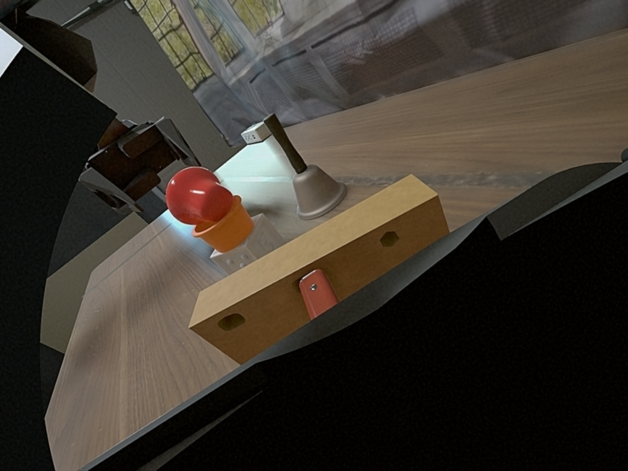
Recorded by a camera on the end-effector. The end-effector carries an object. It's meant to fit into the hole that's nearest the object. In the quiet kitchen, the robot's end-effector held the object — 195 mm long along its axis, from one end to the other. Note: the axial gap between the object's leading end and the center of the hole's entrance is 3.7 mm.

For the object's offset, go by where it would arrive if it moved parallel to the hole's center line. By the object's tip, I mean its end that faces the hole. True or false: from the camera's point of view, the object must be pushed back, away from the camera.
True
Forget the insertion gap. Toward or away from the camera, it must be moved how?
Away from the camera
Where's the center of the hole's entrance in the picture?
(306, 282)
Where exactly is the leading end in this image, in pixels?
(311, 277)
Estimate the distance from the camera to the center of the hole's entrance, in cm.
16.7 cm
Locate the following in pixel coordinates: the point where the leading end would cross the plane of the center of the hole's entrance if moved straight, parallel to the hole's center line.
(310, 273)
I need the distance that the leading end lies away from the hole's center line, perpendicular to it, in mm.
8.2
